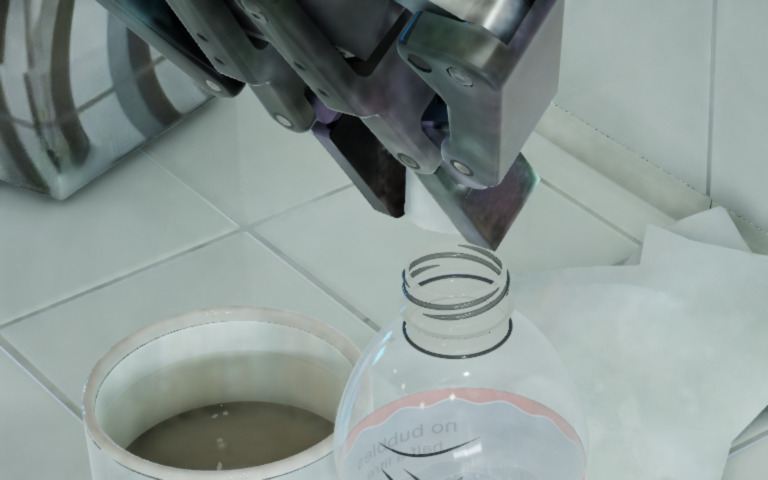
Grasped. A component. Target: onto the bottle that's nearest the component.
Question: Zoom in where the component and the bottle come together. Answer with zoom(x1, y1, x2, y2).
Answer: zoom(340, 120, 550, 330)
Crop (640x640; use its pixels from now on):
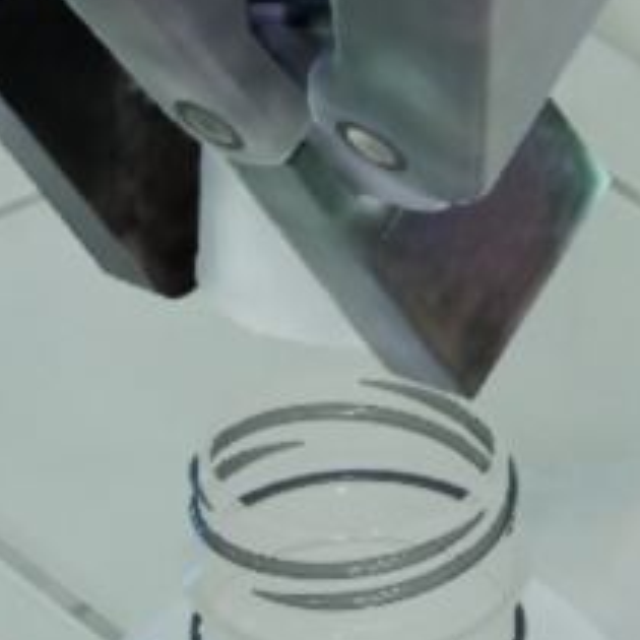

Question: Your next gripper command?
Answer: Swing the component's back end 2 degrees left and 8 degrees to the near side, pivoting on its bottom. Move the component 1 mm left and 4 mm to the near side. Then push it straight on.
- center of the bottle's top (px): [352, 447]
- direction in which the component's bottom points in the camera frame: [0.00, 0.90, 0.43]
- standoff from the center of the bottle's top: 13 mm
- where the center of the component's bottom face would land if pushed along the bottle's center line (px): [368, 416]
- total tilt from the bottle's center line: 8 degrees
